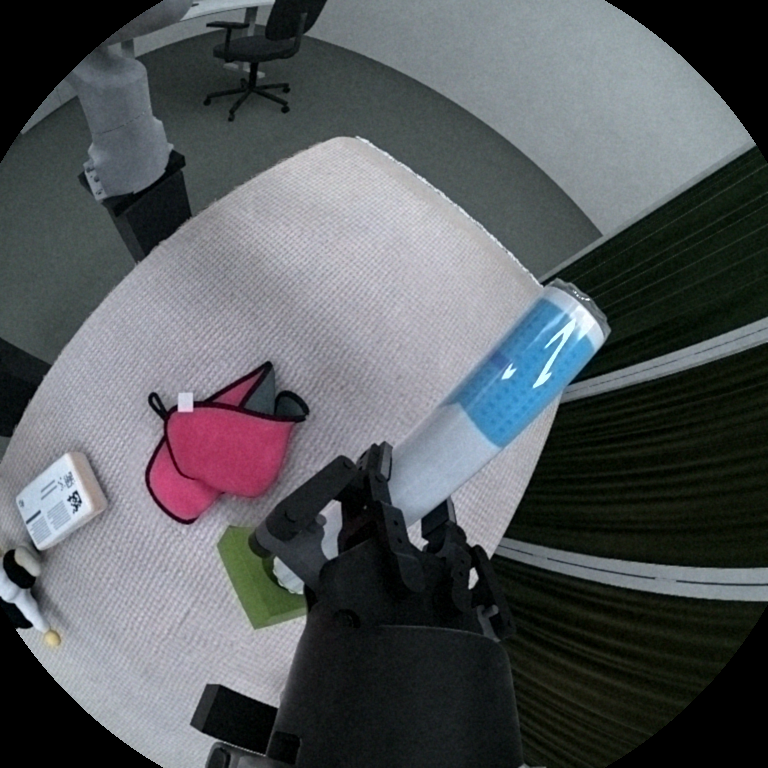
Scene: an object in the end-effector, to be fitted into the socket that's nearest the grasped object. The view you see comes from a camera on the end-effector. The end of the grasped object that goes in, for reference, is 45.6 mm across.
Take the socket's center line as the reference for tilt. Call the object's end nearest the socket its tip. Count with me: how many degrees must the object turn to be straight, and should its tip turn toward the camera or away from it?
9 degrees, toward the camera.
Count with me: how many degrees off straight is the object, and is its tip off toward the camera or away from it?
9 degrees, away from the camera.
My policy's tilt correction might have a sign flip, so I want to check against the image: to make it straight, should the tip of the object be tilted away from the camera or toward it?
The tip should be tilted toward the camera.
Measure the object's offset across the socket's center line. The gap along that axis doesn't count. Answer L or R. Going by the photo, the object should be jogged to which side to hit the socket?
L
